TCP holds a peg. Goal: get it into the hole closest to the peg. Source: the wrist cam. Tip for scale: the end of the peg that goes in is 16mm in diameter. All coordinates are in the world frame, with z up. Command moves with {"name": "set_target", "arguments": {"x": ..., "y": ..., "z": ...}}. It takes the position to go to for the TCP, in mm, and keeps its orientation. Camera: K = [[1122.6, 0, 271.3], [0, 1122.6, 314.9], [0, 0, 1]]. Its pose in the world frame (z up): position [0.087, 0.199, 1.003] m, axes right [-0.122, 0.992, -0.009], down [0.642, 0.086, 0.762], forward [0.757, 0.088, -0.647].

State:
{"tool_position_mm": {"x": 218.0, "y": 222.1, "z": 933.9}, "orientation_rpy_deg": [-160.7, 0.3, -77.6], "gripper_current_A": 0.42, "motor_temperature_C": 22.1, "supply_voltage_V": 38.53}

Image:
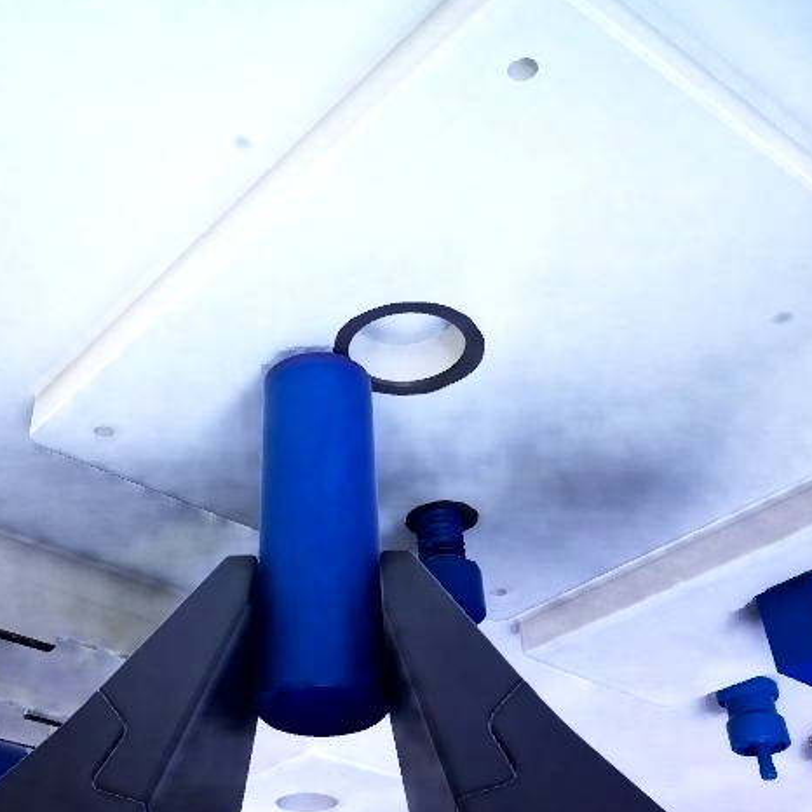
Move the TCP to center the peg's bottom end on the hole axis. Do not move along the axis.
{"name": "set_target", "arguments": {"x": 211.5, "y": 234.4, "z": 933.9}}

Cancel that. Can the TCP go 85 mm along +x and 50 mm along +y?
{"name": "set_target", "arguments": {"x": 303.0, "y": 272.1, "z": 933.9}}
